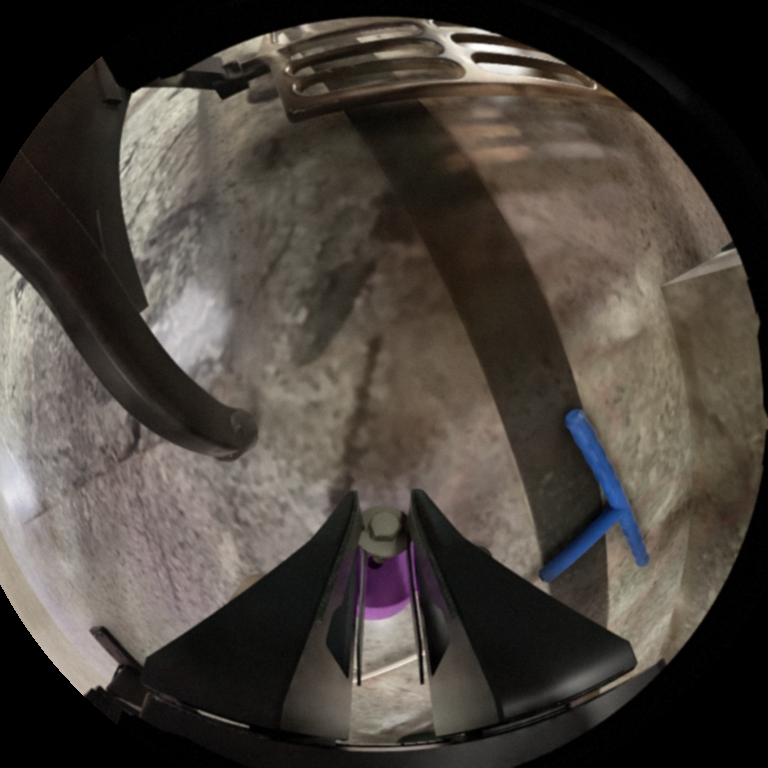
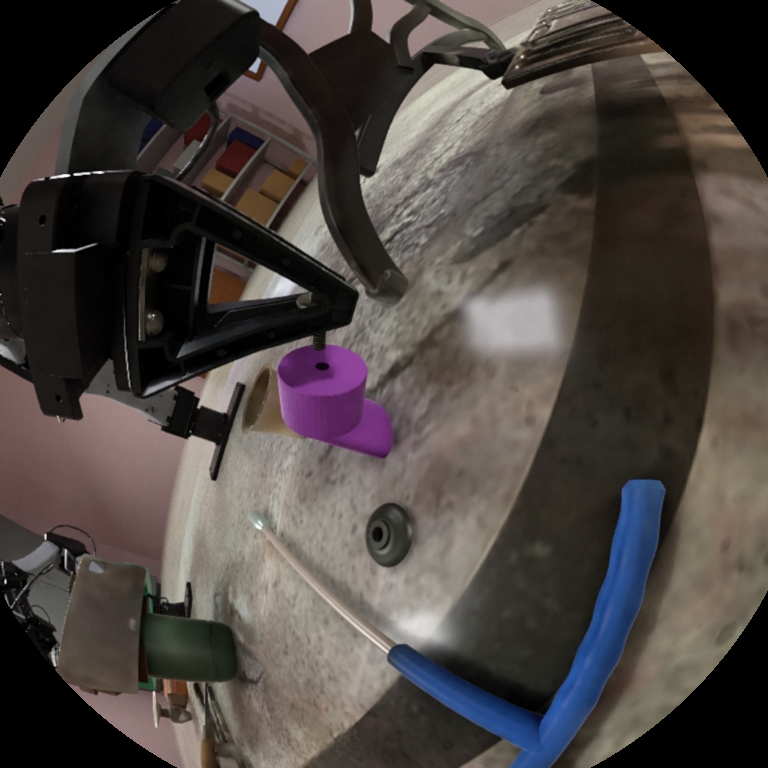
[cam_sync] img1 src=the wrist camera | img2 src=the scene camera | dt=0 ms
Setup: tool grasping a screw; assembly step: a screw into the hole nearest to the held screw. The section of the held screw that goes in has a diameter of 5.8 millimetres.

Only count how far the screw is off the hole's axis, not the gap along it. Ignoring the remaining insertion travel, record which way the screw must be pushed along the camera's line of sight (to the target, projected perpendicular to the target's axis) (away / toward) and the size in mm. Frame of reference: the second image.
Away, 1.7 mm

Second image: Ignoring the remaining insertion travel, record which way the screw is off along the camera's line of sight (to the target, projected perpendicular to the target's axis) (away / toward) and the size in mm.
Toward, 1.7 mm

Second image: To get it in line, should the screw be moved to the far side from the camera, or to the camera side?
To the far side from the camera, 1.7 mm.

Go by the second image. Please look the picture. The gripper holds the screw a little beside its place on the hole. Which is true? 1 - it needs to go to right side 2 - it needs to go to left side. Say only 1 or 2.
1

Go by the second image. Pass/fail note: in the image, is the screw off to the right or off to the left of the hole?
Off to the left
